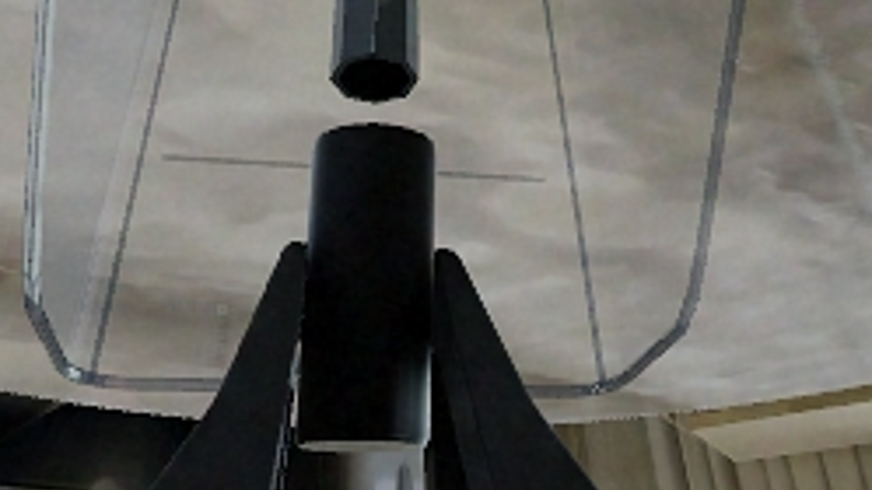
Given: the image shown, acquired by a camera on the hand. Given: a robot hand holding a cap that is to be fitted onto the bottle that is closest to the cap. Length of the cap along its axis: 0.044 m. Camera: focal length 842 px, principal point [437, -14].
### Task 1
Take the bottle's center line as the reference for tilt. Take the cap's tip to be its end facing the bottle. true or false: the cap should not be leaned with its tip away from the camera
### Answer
false
